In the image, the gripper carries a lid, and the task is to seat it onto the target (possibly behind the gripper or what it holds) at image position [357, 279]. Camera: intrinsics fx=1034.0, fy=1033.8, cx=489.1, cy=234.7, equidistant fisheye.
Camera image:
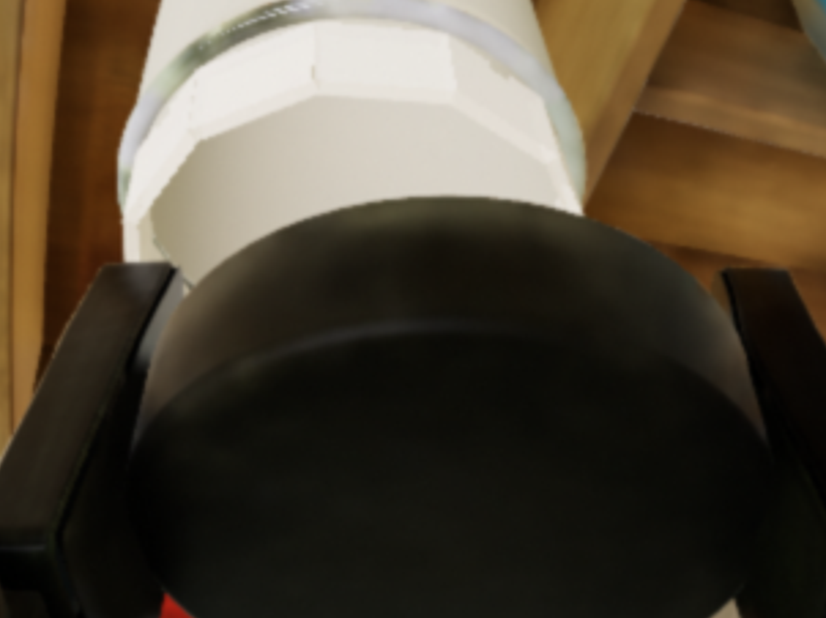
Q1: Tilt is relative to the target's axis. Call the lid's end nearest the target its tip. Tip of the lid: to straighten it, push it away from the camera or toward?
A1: Toward

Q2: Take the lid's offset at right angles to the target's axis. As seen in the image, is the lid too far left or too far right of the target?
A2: Too far right

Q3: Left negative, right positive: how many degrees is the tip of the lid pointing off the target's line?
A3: 5°

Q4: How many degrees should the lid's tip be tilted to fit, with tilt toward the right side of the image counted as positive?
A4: -5°

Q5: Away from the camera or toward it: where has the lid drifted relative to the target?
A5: Away from it
